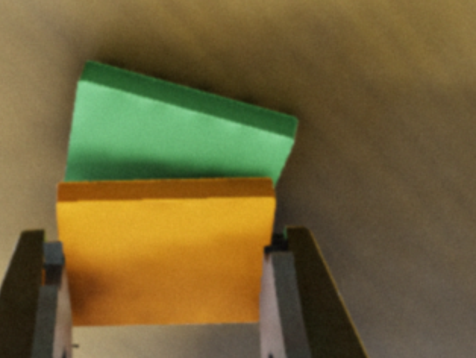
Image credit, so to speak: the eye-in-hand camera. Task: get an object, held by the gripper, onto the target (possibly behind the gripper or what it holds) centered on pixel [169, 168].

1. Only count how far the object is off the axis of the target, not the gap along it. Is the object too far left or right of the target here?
right
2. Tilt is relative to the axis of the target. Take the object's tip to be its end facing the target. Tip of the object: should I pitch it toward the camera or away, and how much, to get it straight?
Toward, 10°
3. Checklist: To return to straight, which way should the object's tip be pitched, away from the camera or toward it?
The tip should be pitched 10° toward the camera.
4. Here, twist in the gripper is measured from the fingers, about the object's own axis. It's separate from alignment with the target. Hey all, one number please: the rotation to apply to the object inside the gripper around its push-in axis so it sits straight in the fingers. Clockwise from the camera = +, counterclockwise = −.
-2°
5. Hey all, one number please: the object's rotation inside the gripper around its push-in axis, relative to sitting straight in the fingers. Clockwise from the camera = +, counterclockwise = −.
2°
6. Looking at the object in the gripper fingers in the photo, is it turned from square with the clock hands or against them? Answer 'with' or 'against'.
with
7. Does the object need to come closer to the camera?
Yes.
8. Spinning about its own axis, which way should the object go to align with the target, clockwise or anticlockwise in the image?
It should go clockwise.
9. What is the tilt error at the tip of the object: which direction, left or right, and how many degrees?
Left, 14°
